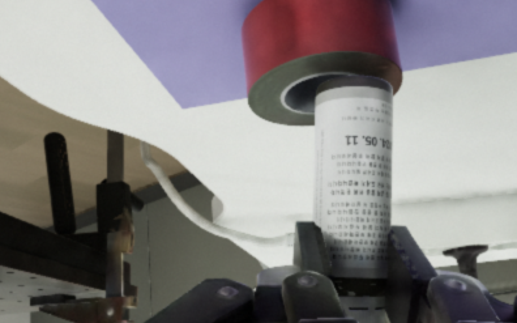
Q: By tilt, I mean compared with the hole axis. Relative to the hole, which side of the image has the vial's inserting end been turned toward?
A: Right
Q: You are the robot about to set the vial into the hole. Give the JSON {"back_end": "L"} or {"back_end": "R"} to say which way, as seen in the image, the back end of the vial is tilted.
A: {"back_end": "L"}
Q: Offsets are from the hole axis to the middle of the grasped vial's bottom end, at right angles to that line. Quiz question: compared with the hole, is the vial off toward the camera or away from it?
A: Toward it
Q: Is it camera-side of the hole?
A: Yes.
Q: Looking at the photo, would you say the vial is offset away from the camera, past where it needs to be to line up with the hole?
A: No
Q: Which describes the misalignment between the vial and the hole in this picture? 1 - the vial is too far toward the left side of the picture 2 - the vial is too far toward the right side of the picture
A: 2
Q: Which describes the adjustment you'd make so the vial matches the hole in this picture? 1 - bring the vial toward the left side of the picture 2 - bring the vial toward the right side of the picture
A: 1
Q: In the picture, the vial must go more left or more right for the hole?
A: More left
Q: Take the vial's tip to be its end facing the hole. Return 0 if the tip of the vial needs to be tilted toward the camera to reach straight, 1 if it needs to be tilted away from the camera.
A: 1
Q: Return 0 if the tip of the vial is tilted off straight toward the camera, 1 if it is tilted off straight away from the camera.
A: 0
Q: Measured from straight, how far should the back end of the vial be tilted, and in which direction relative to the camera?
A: 8°, toward the camera
